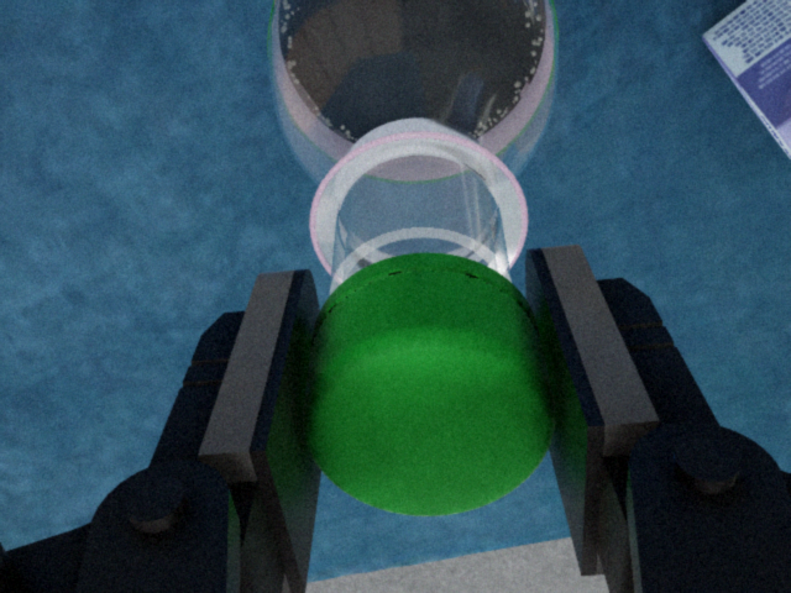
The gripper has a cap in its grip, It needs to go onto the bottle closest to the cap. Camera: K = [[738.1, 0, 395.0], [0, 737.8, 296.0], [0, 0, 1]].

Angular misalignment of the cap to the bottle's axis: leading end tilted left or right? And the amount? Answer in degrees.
0 deg

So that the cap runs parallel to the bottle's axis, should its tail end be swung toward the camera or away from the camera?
Away

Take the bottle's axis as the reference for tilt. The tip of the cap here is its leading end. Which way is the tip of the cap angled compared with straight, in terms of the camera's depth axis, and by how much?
Away from the camera, 7°

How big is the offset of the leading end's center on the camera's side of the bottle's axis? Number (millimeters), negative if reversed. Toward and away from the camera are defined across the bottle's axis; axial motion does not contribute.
-4.9

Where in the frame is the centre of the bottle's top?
(420, 302)

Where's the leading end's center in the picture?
(425, 349)

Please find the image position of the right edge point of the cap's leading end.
(538, 345)

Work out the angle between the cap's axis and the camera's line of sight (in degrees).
38 deg

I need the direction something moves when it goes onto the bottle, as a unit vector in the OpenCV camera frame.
[0.00, -0.65, 0.76]

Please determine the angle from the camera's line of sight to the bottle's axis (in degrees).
41 deg

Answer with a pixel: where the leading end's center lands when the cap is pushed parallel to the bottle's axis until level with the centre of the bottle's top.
(424, 329)
